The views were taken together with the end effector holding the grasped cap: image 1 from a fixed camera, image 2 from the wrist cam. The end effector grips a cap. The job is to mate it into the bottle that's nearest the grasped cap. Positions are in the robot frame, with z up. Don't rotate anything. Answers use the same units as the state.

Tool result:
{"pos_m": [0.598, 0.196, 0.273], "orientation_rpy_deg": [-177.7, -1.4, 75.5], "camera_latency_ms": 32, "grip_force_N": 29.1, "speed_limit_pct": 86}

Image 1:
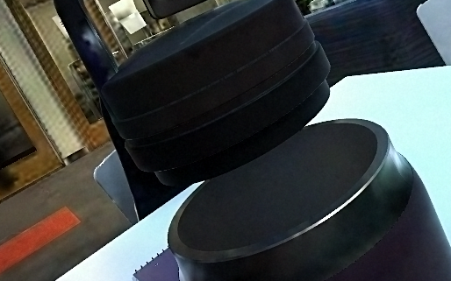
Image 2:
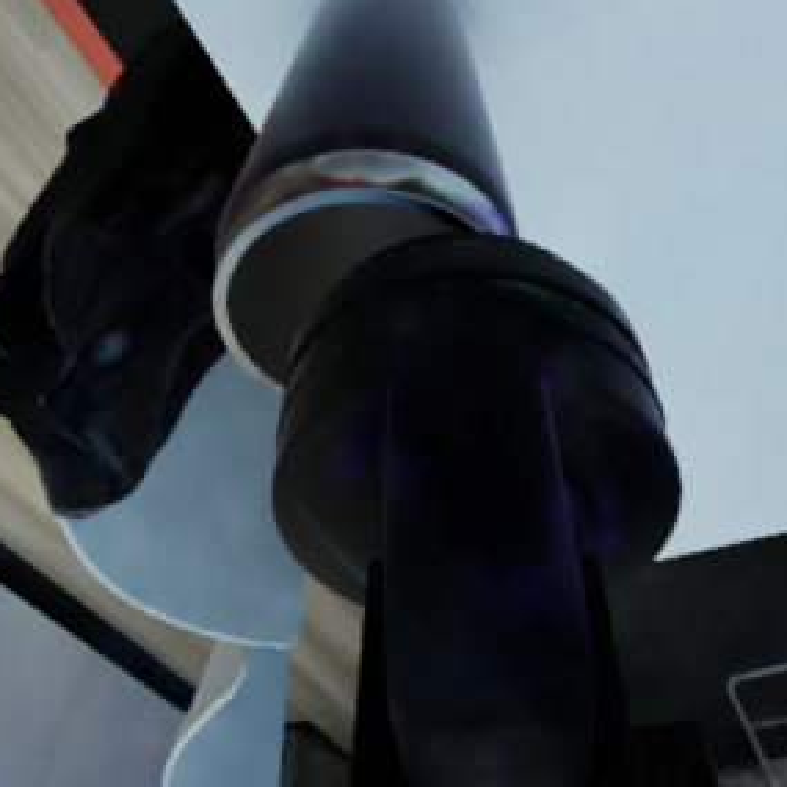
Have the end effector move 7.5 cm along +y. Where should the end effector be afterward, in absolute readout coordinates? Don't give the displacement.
[0.598, 0.271, 0.273]
